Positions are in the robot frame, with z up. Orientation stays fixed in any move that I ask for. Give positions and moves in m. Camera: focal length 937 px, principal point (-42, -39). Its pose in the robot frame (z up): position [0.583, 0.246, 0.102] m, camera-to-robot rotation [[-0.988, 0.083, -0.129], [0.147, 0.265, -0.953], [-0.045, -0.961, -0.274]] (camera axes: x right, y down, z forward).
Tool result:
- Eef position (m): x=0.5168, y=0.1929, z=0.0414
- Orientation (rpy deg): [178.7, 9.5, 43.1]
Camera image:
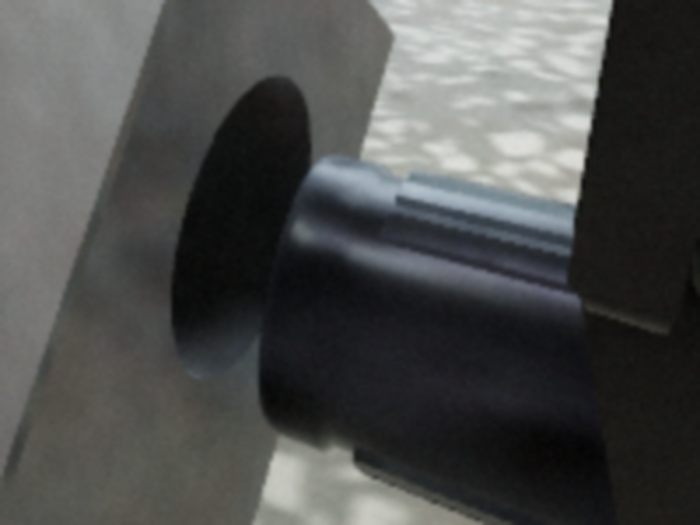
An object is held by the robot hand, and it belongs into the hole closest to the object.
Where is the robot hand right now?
x=0.5168, y=0.1929, z=0.0414

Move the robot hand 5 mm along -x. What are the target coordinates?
x=0.5118, y=0.1929, z=0.0414
